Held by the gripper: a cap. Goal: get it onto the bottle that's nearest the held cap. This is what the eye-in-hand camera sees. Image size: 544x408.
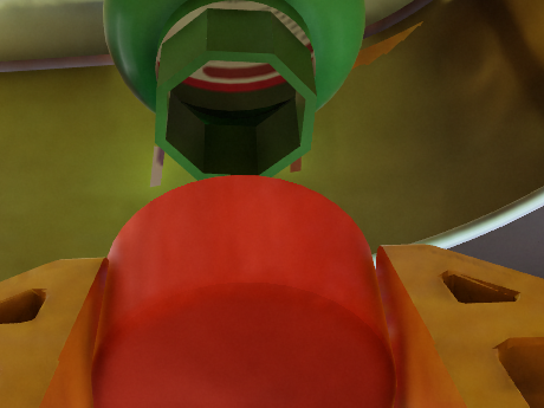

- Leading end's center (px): [239, 279]
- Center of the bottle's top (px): [234, 120]
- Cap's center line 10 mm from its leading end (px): [242, 360]
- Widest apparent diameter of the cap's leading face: 269 px
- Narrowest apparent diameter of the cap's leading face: 202 px
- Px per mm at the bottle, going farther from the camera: 6.3
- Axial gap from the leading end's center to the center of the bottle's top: 29.2 mm
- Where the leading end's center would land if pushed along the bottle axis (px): [235, 110]
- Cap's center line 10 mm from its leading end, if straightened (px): [241, 361]
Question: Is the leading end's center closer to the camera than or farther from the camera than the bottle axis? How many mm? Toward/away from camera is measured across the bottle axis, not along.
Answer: Closer, 1.5 mm
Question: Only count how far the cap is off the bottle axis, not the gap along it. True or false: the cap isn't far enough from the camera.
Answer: True
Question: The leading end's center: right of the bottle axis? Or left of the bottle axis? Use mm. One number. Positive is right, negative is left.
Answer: 0.2
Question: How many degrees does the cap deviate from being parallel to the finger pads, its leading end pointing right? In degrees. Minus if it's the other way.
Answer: 0.0
